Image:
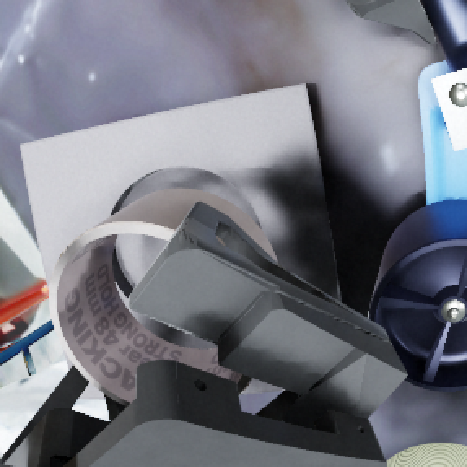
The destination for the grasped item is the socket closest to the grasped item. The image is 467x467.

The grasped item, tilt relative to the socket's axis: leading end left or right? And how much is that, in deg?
Right, 7°

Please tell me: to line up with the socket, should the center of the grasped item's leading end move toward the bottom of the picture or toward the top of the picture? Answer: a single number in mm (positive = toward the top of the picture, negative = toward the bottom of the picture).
6

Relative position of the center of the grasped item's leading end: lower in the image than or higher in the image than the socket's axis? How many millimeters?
Lower, 6 mm

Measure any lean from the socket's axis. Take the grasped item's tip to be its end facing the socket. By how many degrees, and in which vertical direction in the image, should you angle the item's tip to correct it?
9° down

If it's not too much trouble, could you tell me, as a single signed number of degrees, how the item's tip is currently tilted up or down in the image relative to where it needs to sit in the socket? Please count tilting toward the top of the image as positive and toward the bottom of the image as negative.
+9°
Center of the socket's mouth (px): (181, 248)
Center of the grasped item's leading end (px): (187, 278)
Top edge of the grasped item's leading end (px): (183, 187)
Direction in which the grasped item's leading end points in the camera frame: [0.36, -0.21, 0.91]

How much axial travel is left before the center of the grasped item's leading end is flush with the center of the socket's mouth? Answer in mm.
Can't tell exactly from this far: about 15 to 40 mm. A closer look would settle it.
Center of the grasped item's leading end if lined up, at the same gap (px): (167, 263)
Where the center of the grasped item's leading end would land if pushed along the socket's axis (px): (199, 261)
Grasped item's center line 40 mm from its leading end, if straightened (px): (166, 308)
